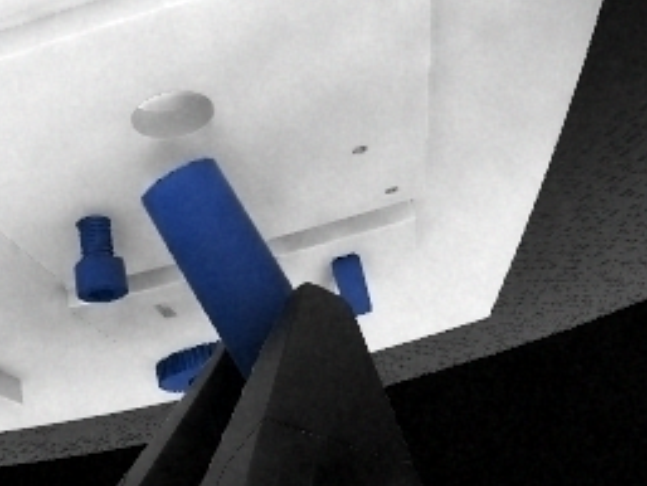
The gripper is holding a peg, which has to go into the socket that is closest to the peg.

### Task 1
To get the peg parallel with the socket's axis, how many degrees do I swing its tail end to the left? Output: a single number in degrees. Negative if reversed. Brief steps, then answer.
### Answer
Leading end at (177, 179)
30 mm back along its center line: (260, 318)
If it were straight, that would be at (205, 331)
The difference has a component of 57.3 px to the right
At about 5.74 px/mm, that's 57.3 / 5.74 = 10.0 mm
Its tail end leans asin(10.0 / 30) = 19° that way, so its leading end points to the left
=> 19
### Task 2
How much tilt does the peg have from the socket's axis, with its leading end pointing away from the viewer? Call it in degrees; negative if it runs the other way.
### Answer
-14
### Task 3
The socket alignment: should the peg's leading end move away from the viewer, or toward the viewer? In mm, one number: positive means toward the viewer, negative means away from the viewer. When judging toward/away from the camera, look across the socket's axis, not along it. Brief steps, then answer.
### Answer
Leading end at (177, 179), socket at (173, 116)
Gap along the axis ≈ 17.7 mm
Pushed straight in, it lands at (163, 101)
Its miss has a component of 16.2 px toward the viewer
Scale that way ≈ 2.73 px/mm
Offset = 16.2 / 2.73 = 5.9 mm
=> -5.9
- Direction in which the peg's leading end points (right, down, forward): [-0.51, -0.81, 0.29]
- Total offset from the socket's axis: 6.1 mm
